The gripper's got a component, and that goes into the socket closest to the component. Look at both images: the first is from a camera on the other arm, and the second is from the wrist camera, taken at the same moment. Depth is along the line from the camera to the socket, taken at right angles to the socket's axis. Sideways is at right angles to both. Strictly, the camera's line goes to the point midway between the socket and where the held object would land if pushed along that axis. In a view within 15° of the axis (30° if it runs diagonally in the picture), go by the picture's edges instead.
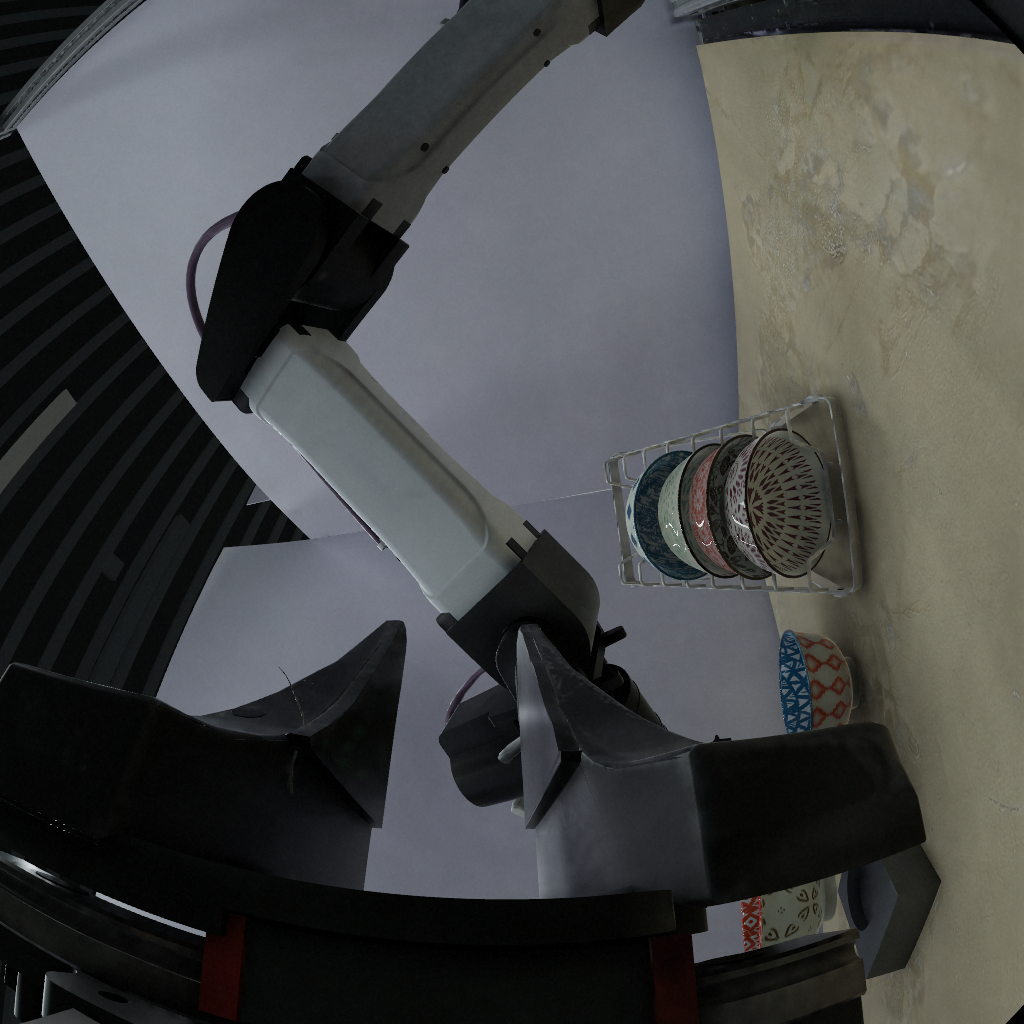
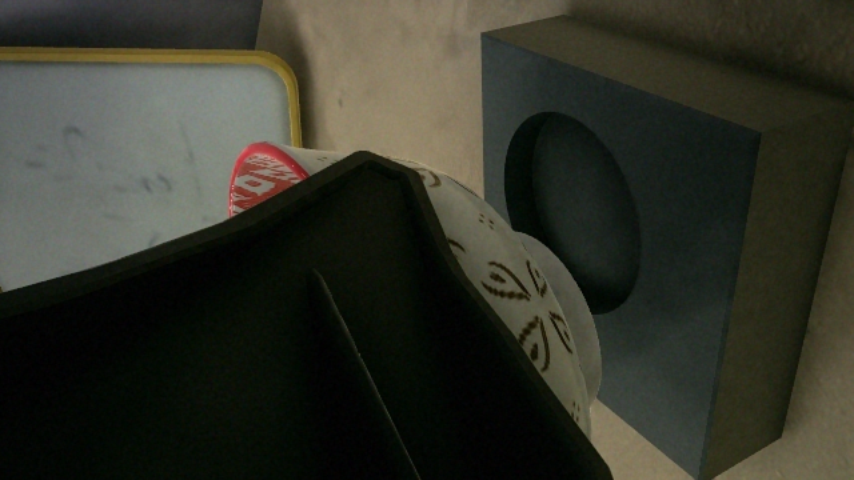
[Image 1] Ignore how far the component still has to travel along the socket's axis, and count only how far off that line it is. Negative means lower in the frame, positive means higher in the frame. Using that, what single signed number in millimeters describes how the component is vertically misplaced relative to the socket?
+10.2 mm
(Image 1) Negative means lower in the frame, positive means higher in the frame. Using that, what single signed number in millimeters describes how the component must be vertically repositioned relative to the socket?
-10.2 mm
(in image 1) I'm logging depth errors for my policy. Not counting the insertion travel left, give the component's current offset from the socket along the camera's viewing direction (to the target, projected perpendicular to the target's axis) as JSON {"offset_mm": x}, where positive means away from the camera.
{"offset_mm": -27.0}
